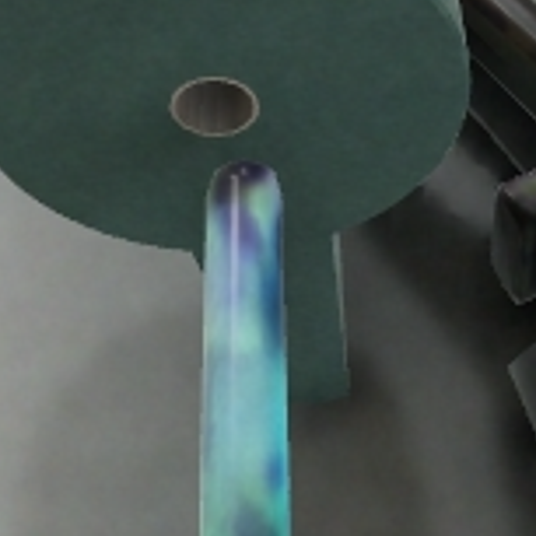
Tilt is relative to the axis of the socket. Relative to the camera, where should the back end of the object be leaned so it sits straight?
Toward the camera
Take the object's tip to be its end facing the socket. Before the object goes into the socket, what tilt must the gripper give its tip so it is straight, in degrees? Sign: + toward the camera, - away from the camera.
-6.0°
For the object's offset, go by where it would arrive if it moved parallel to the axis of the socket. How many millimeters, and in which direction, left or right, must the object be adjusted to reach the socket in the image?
3 mm, left
